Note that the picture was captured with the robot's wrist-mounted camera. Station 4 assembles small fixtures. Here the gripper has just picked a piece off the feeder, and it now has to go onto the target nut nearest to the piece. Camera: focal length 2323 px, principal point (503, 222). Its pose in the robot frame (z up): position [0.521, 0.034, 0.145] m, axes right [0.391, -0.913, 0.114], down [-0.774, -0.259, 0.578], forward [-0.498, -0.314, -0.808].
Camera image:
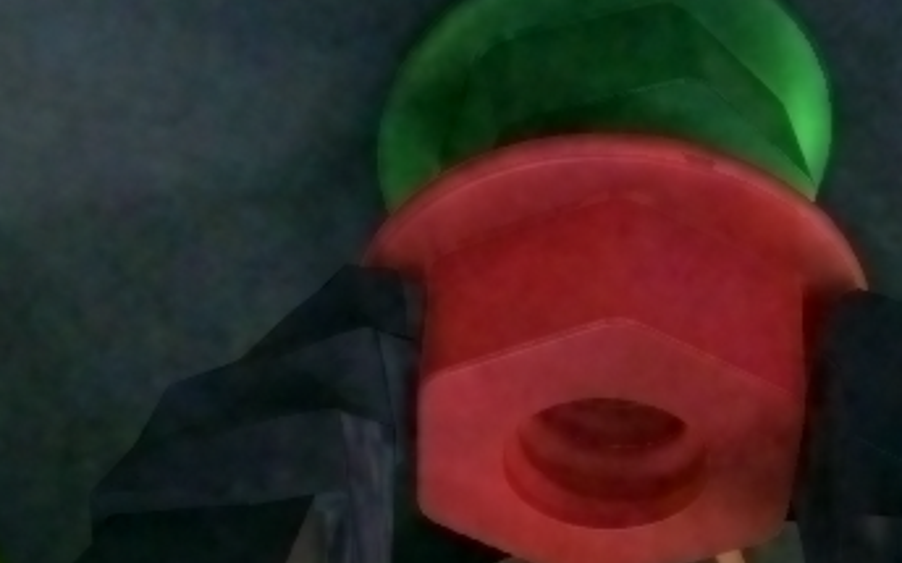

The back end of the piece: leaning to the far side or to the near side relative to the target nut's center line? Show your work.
Leading end at (610, 311)
10 mm back along its center line: (607, 426)
If it were straight, that would be at (634, 407)
The difference has a component of 15.2 px to the far side
At about 11.8 px/mm, that's 15.2 / 11.8 = 1.3 mm
Its back end leans asin(1.3 / 10) = 7° that way, so its leading end points to the near side
Answer: Far side

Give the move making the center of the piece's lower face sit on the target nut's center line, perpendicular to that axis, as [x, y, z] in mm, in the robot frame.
[0.4, -3.1, 0.0]

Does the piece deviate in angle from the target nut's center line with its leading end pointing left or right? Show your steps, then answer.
Leading end at (610, 311)
10 mm back along its center line: (607, 426)
If it were straight, that would be at (634, 407)
The difference has a component of 31.9 px left
At about 15.68 px/mm, that's 31.9 / 15.68 = 2.0 mm
Its back end leans asin(2.0 / 10) = 12° that way, so its leading end points right
Answer: Right

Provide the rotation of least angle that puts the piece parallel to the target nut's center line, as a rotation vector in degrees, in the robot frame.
[5, 13, 0]

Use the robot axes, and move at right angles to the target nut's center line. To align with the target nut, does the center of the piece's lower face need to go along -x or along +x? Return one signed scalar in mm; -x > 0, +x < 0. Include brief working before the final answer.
Move right ≈ 2.8 mm, along [0.59, -0.80, 0.00]
Move to the far side ≈ 1.5 mm, along [-0.80, -0.59, 0.00]
x: 2.8 × 0.59 + 1.5 × -0.8 = 0.5 mm
Answer: -0.5

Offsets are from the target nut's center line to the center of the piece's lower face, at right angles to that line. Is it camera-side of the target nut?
Yes.

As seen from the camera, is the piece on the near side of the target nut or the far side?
near

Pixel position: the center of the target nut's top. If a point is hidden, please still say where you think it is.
(633, 237)

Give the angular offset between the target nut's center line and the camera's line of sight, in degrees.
37

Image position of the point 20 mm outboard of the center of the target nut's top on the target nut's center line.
(683, 420)

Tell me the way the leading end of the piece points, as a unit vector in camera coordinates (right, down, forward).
[0.06, -0.71, 0.70]

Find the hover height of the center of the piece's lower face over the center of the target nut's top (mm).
9.3

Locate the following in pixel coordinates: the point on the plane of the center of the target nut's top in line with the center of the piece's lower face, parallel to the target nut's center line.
(590, 231)
